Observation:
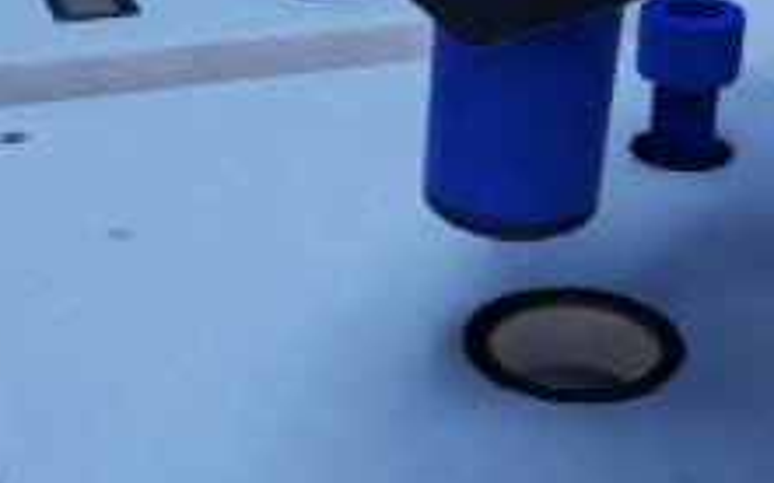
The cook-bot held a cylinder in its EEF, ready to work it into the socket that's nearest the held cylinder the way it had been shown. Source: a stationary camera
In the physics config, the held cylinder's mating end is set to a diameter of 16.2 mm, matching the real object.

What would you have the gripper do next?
Swing the cylinder's rear end 3.1 deg left and 3.7 deg to the far side, pivoting on its lower end. Move the cylinder 6.9 mm right and 4.0 mm to the far side. Then slide it straight in.
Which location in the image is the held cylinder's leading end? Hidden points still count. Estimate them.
(510, 198)
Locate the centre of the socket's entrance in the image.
(575, 342)
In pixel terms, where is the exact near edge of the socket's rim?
(574, 389)
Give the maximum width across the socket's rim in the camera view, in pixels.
173 px
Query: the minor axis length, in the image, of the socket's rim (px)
90 px
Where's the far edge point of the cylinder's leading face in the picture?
(514, 156)
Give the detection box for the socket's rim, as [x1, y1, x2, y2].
[488, 299, 661, 389]
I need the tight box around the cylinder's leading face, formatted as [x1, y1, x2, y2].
[422, 155, 597, 245]
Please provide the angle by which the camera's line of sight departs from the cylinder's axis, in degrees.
60.1 deg
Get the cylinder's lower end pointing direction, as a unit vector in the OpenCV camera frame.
[-0.10, 0.86, 0.50]
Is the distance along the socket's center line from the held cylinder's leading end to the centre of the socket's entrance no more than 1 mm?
No
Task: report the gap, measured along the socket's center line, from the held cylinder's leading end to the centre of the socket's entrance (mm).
17.4 mm
